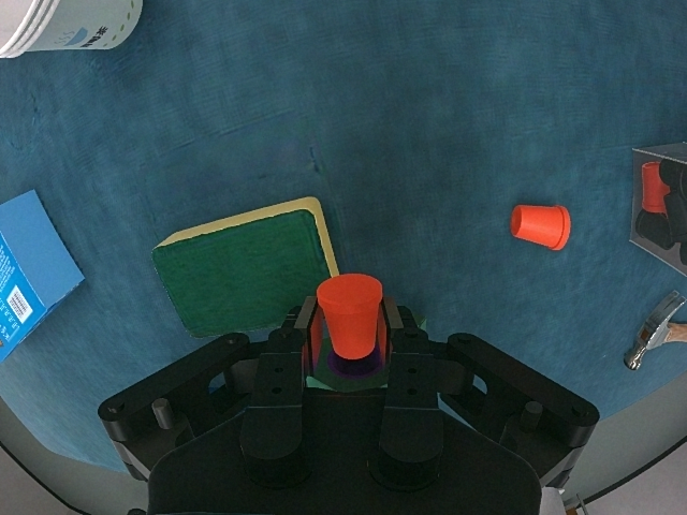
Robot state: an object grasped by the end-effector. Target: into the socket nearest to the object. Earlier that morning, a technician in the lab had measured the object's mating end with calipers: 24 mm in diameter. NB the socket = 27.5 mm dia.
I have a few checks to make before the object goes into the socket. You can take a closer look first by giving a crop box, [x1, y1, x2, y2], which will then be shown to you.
[250, 240, 440, 430]
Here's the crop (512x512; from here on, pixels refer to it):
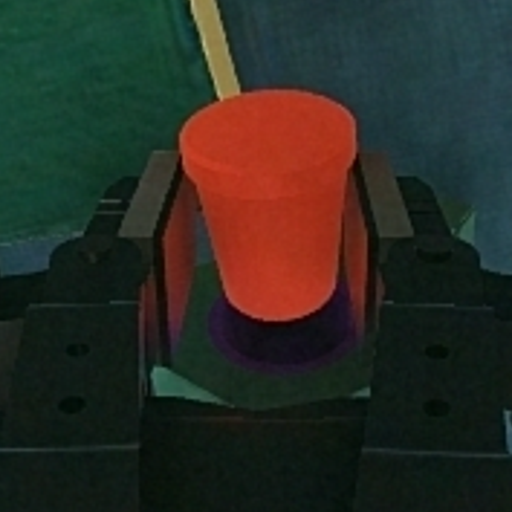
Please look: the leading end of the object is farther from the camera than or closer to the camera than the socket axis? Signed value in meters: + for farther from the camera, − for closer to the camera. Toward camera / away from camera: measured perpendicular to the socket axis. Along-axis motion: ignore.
-0.0111
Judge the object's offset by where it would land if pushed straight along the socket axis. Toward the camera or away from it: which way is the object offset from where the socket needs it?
Toward
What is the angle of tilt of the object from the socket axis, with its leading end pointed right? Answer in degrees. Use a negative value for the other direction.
0
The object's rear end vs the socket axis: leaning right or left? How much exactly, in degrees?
0°
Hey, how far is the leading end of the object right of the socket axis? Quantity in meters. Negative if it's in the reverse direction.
-0.0007
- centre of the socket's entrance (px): [286, 318]
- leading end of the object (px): [280, 287]
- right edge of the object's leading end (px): [335, 282]
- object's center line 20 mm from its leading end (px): [272, 197]
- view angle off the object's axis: 52°
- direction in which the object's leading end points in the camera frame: [0.08, 0.92, 0.38]
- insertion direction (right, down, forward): [0.08, 0.91, 0.41]
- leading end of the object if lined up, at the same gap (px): [281, 250]
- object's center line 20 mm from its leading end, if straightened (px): [272, 199]
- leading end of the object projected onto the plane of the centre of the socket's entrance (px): [286, 355]
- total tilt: 2°
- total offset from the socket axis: 0.0112 m
